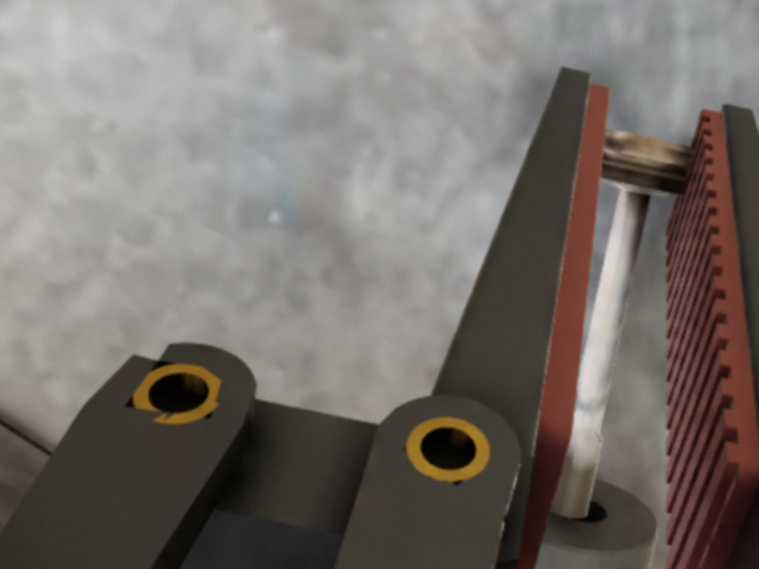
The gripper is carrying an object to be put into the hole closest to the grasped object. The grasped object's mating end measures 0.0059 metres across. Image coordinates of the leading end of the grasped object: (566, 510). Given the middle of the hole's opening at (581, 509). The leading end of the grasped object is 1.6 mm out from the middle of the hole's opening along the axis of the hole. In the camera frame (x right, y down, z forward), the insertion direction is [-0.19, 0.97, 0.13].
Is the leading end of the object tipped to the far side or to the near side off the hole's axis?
Near side

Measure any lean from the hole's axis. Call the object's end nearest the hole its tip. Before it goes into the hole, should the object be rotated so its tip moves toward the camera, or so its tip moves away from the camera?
It should be rotated so its tip moves away from the camera.

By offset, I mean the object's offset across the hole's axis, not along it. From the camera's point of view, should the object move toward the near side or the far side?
Toward the far side.

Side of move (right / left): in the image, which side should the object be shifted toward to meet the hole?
Right

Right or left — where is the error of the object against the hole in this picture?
Left

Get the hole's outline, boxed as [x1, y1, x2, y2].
[556, 497, 607, 522]

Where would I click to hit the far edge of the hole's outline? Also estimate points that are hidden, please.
(584, 498)

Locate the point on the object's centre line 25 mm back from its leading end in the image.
(603, 341)

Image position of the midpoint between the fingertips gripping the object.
(638, 165)

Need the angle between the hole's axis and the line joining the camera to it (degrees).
64

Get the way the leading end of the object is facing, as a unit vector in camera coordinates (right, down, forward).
[-0.21, 0.98, 0.00]

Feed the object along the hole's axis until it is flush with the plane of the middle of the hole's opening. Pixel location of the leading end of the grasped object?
(564, 520)
